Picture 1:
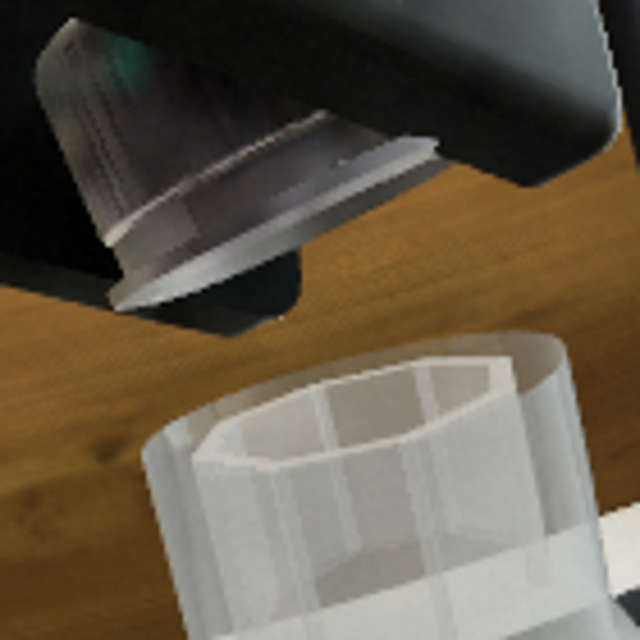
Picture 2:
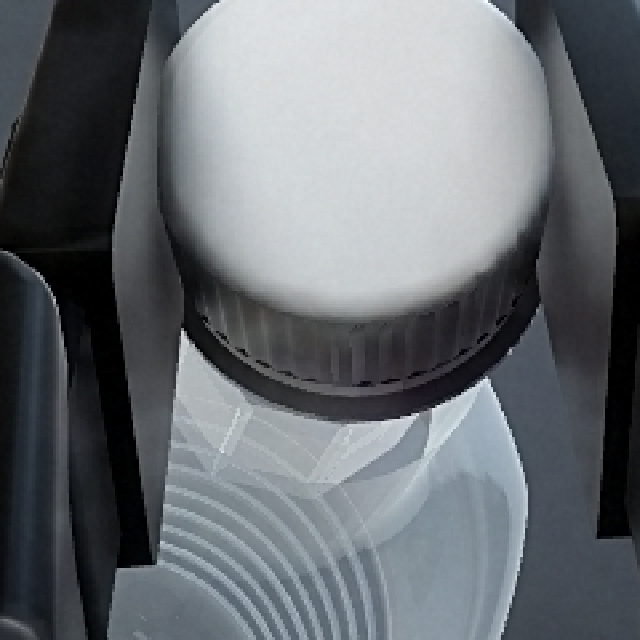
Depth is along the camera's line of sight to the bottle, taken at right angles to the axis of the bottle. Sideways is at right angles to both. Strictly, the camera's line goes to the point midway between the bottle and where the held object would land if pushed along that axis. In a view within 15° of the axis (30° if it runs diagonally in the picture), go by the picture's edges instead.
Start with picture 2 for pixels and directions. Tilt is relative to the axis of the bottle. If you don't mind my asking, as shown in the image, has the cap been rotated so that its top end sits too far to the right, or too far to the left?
Its top end sits 11° too far to the left.
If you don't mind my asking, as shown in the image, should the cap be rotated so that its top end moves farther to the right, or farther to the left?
Its top end should move 11° farther to the right.
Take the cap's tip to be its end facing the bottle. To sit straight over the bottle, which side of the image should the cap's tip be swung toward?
Left
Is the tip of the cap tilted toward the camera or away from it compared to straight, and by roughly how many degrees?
Away from the camera, 7°
